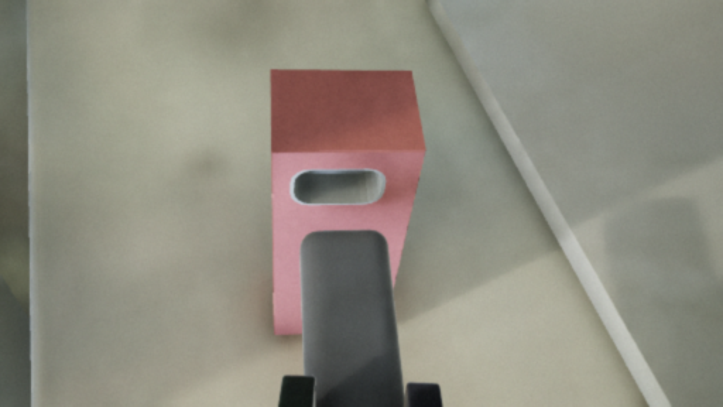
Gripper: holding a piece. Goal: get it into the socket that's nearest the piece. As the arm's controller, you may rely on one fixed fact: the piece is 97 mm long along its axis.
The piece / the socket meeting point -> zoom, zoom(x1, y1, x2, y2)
zoom(160, 40, 520, 400)
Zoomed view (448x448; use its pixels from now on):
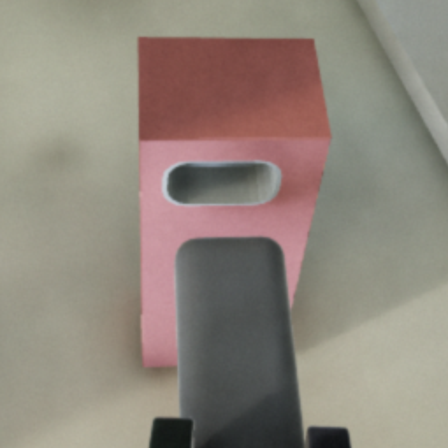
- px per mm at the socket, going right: 4.4
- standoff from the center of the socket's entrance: 14.7 mm
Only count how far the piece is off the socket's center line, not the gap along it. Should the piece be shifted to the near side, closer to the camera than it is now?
Yes
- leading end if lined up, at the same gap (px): (226, 236)
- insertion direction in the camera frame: [-0.08, -0.79, 0.60]
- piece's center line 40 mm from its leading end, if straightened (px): (241, 412)
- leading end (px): (228, 244)
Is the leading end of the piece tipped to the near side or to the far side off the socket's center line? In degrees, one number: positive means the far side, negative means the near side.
-4
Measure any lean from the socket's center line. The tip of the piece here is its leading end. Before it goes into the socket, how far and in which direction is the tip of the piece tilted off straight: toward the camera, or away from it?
4° toward the camera
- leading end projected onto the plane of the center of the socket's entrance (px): (223, 192)
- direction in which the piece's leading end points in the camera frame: [-0.08, -0.84, 0.54]
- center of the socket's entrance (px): (222, 183)
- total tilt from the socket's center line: 4°
